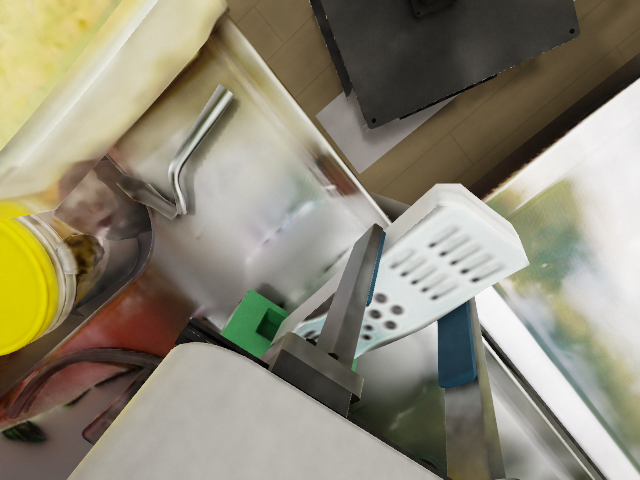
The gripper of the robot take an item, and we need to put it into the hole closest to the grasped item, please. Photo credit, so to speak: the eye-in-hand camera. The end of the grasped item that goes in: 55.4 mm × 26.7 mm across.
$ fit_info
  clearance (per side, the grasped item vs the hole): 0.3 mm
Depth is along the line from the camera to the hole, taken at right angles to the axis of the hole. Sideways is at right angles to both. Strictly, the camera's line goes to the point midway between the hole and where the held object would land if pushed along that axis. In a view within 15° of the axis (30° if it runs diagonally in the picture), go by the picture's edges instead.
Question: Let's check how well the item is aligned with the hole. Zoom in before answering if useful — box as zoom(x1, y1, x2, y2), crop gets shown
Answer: zoom(200, 100, 570, 470)
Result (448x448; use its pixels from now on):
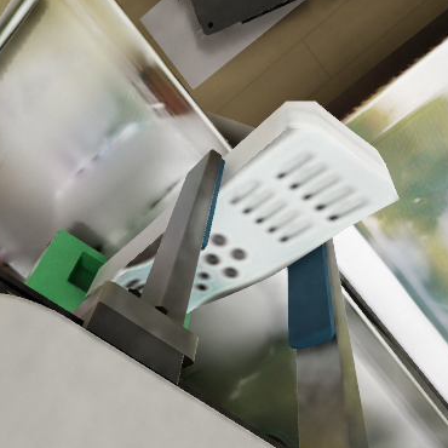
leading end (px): (124, 304)
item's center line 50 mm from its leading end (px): (167, 274)
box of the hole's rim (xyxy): [66, 250, 145, 322]
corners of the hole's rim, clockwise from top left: (82, 250), (145, 289), (135, 322), (66, 280)
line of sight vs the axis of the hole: 35°
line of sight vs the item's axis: 37°
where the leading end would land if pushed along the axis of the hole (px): (120, 307)
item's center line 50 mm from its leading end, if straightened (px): (164, 273)
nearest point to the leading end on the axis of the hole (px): (112, 282)

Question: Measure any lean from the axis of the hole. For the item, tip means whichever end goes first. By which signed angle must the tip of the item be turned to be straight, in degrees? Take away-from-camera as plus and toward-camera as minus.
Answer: +2°

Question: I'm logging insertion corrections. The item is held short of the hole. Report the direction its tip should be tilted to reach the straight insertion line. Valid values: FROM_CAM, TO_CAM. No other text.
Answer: FROM_CAM

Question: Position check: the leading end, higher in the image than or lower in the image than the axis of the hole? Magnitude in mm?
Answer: lower, 17.0 mm

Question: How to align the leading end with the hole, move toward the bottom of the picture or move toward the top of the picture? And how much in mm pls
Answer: up, 17.0 mm

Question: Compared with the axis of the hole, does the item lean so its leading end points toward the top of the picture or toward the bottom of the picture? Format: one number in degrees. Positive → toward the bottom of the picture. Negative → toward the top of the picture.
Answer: -1
